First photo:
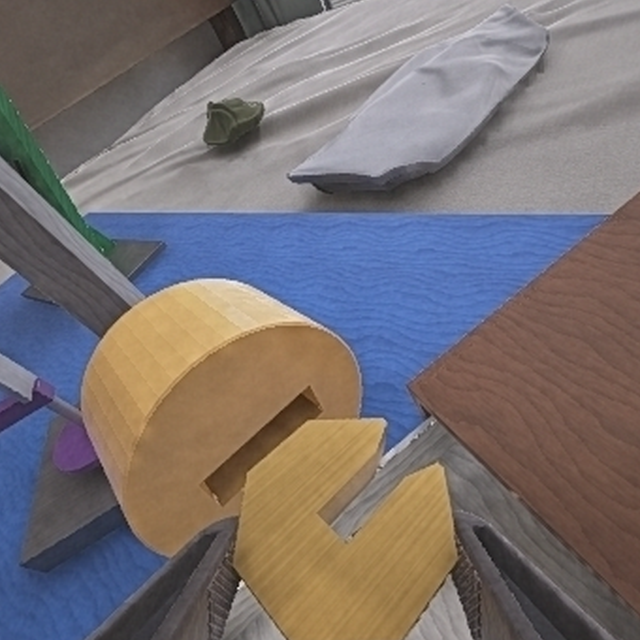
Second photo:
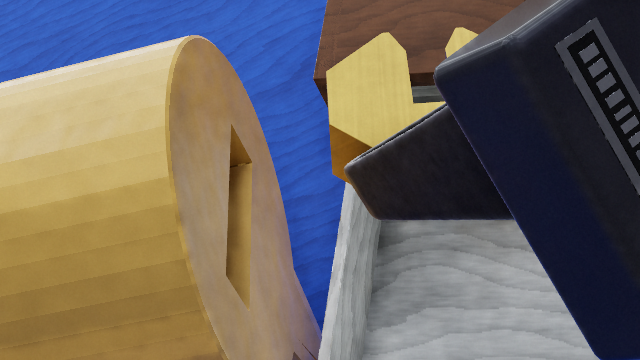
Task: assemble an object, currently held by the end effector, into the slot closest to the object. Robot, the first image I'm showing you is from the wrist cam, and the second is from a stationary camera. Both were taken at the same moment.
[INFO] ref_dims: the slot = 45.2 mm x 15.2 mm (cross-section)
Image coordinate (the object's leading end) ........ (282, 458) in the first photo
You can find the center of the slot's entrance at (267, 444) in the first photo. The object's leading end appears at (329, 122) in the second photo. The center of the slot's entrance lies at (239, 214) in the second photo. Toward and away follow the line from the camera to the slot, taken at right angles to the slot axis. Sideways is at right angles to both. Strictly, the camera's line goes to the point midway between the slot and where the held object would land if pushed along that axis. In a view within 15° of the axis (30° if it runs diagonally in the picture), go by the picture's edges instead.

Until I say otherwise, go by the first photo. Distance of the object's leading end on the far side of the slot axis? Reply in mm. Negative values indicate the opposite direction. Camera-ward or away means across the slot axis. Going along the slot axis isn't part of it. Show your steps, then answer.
The first photo: leading end at (282, 458), slot at (267, 444)
The second photo: leading end at (329, 122), slot at (239, 214)
Let g be the gap along the axis, d the offset away from the first photo's camera, and s the offset to the right in the first photo
s ≈ 0.3 mm
In the first photo it looks 5.1 mm out along the axis: 0.75 g + 0.67 d = 5.1
In the second photo it looks 22.7 mm out along the axis: 0.96 g + 0.23 d + 0.17 s = 22.7
Solving: g = 29.7 mm, d = -25.7 mm
Answer: -25.7
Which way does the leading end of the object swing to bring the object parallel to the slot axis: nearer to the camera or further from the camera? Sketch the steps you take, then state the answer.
If it were straight, the object would be seen about 51° from end-on
It's seen about 65° from end-on
Its tail end leans 65 - 51 = 14° further from the camera, so its leading end points nearer to the camera
Answer: further
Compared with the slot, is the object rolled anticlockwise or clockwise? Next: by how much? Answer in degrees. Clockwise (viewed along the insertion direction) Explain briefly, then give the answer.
Across its leading end, its midline runs from (246, 490) to (314, 430)
Matched to the slot, that would run from (248, 492) to (313, 427)
So it's rolled about 8° clockwise
Answer: clockwise, 8 deg
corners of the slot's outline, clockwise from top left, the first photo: (198, 485), (309, 385), (323, 410), (222, 507)
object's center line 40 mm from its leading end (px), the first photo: (411, 589)
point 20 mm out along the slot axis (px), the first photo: (301, 479)
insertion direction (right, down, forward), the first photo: [-0.67, -0.33, 0.67]
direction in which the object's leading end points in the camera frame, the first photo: [-0.73, -0.49, 0.48]
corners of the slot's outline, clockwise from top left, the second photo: (231, 123), (252, 162), (249, 312), (225, 275)
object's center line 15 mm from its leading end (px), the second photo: (399, 117)
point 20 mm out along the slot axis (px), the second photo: (321, 197)
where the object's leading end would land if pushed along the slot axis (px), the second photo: (199, 151)
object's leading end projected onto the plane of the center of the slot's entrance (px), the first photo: (227, 402)
